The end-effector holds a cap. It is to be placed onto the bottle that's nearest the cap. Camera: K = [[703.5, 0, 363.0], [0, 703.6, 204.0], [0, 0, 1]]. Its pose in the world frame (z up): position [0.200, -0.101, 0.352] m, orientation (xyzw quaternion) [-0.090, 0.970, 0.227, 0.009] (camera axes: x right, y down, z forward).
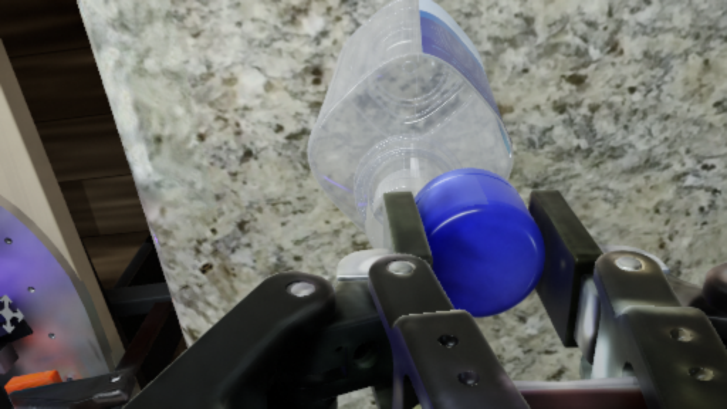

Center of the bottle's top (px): (409, 226)
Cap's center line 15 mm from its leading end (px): (476, 250)
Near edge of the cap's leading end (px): (461, 167)
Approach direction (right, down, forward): [0.06, -0.44, 0.90]
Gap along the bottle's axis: 14.5 mm
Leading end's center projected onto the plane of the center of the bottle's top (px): (461, 199)
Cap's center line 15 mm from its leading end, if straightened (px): (469, 253)
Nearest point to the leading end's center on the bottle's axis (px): (409, 252)

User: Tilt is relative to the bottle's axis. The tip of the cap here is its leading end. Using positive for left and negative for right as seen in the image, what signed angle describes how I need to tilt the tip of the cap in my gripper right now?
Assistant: -6°

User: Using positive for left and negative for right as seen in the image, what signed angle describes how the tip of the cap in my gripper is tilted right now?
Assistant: 6°

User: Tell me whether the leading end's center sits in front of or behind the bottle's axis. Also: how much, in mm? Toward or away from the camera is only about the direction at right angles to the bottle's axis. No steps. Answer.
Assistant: In front, 7.2 mm

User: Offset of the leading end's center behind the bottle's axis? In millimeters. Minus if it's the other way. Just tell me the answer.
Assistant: -7.2

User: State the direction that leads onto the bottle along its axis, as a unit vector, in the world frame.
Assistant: [0.00, 0.00, -1.00]

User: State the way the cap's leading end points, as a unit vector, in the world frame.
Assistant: [0.08, 0.07, -0.99]

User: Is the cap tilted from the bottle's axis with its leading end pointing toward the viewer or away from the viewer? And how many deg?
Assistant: Away, 3°

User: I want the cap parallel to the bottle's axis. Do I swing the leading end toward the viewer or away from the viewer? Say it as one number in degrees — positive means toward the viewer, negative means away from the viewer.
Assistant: 3

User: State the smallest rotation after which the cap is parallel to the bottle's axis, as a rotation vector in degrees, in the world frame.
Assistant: [-4, 5, 0]

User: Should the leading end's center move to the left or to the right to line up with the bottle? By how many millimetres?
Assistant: Left, 14.8 mm

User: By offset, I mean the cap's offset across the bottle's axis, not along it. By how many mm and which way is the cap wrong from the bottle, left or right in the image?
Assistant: 14.8 mm right
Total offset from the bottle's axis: 16.5 mm
